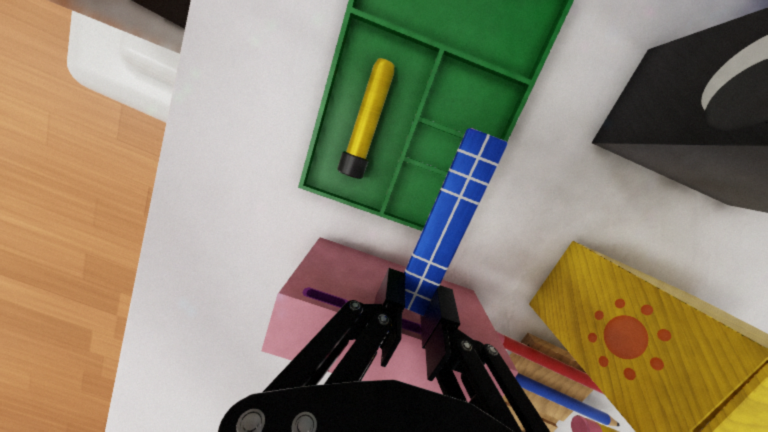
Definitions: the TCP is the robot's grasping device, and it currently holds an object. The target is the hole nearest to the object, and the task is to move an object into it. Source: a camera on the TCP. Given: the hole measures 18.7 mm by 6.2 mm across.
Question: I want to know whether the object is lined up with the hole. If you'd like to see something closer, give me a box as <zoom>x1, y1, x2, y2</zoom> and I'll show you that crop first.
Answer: <zoom>330, 190, 520, 380</zoom>
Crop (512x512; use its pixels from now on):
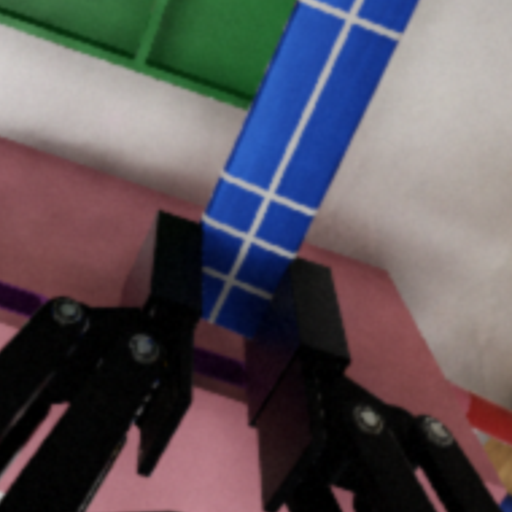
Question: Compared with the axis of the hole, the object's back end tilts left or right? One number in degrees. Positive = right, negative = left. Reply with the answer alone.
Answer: 0
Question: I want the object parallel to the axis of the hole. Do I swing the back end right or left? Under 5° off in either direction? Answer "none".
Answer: none
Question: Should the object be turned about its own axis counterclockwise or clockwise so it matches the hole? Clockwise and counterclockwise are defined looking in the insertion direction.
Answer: Counterclockwise
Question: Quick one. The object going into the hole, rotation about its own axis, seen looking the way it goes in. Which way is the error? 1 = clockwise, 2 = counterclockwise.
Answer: 1
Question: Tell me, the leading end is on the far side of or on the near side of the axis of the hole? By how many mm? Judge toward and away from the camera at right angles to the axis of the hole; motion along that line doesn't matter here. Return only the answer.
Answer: Near side, 4.4 mm
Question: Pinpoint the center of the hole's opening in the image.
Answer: (196, 359)
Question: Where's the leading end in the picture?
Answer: (210, 319)
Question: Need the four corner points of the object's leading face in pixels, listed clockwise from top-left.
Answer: (166, 295), (254, 332), (254, 344), (164, 306)
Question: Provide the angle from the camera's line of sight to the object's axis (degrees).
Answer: 60°
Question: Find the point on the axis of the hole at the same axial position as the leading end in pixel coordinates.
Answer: (219, 309)
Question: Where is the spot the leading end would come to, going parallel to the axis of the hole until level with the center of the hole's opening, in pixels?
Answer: (186, 371)
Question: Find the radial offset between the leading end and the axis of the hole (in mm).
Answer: 4.5 mm
